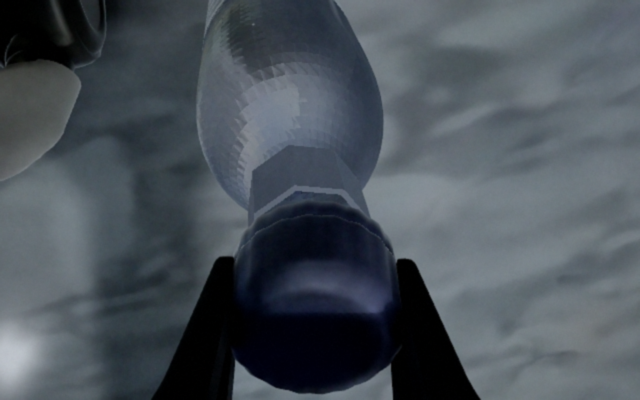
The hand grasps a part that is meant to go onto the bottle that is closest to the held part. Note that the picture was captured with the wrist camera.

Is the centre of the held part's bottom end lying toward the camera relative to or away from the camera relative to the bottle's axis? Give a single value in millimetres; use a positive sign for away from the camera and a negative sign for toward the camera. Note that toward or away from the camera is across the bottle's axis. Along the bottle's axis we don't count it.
-2.9
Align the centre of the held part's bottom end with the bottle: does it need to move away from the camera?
Yes
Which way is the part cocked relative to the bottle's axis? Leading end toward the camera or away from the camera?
Toward
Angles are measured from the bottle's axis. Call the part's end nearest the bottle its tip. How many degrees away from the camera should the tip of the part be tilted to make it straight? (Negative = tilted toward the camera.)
5°
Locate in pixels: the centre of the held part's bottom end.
(314,259)
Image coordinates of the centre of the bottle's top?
(310,238)
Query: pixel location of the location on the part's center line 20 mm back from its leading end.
(315,327)
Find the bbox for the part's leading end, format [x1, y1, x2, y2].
[237, 196, 391, 314]
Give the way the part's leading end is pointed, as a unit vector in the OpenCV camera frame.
[-0.02, -0.58, 0.81]
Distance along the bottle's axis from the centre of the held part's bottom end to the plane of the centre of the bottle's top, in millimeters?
12.5 mm
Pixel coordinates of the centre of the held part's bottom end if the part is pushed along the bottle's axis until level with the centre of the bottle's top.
(308,228)
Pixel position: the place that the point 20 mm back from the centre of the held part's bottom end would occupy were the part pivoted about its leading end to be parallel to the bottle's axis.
(324,320)
